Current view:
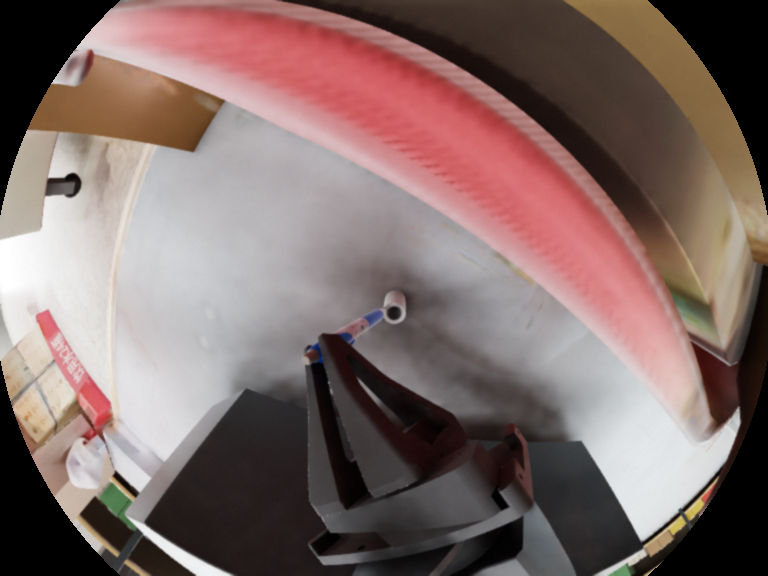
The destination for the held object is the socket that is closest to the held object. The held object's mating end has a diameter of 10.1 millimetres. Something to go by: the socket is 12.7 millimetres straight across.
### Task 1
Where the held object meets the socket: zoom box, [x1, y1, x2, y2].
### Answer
[350, 270, 450, 370]
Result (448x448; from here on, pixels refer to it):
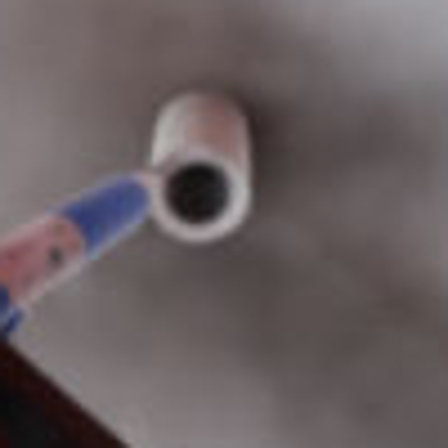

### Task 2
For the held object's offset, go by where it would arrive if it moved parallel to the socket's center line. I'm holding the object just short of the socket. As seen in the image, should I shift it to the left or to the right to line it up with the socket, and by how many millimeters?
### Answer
To the right, 9.4 mm

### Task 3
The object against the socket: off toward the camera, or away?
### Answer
toward the camera

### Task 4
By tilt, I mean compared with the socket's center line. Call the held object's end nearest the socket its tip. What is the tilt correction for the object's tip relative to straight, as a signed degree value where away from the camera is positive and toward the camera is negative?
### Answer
-9.0°
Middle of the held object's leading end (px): (152, 183)
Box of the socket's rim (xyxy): [167, 164, 228, 222]
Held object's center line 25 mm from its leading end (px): (119, 205)
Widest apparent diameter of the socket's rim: 63 px
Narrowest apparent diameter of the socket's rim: 57 px
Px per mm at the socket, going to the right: 4.8
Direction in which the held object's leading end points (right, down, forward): [0.25, -0.08, 0.97]

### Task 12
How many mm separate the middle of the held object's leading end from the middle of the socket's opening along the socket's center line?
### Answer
Hard to tell from this far: probably 0 to 16 mm. A closer look would help.
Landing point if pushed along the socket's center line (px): (153, 178)
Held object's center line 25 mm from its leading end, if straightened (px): (144, 230)
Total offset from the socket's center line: 9.7 mm
